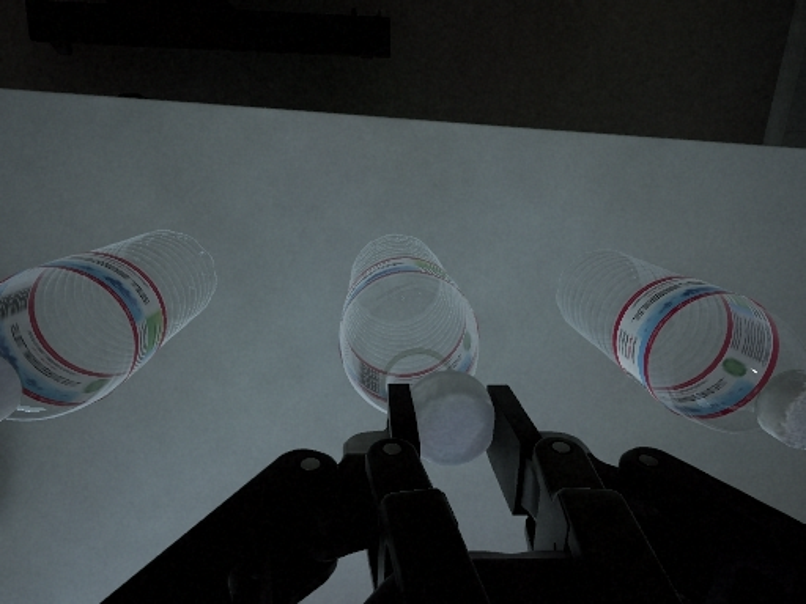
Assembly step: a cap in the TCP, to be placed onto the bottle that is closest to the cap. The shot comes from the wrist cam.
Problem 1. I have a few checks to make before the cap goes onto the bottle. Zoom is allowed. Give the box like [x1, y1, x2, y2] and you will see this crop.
[370, 310, 540, 480]
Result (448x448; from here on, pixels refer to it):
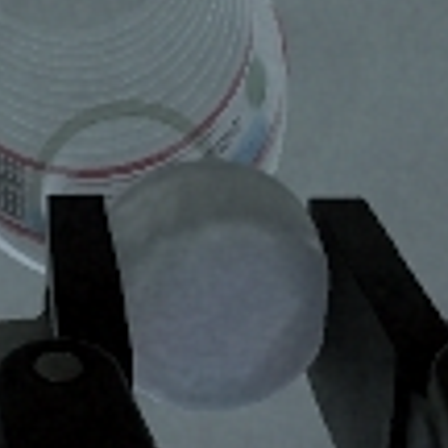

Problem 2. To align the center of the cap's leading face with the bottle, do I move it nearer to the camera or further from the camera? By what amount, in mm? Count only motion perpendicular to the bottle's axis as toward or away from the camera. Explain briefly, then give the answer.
Leading end at (203, 262), bottle at (134, 228)
Gap along the axis ≈ 14.6 mm
Pushed straight on, it lands at (187, 211)
Its miss has a component of 3.9 px nearer to the camera
Scale that way ≈ 6.88 px/mm
Offset = 3.9 / 6.88 = 0.6 mm
=> 0.6 mm further

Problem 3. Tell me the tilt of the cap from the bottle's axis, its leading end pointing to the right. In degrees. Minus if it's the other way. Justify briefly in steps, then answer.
Leading end at (203, 262)
10 mm back along its center line: (215, 306)
If it were straight, that would be at (215, 303)
The difference has a component of 1.4 px to the left
At about 8.71 px/mm, that's 1.4 / 8.71 = 0.2 mm
Its tail end leans asin(0.2 / 10) = 1° that way, so its leading end points to the right
=> +1

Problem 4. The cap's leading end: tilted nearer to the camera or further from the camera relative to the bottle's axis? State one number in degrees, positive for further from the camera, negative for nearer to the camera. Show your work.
If it were straight, the cap would be seen about 29° from end-on
It's seen about 30° from end-on
Its tail end leans 30 - 29 = 1° further from the camera, so its leading end points nearer to the camera
=> -1
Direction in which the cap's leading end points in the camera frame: [-0.05, -0.30, 0.95]
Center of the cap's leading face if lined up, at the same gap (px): (145, 281)
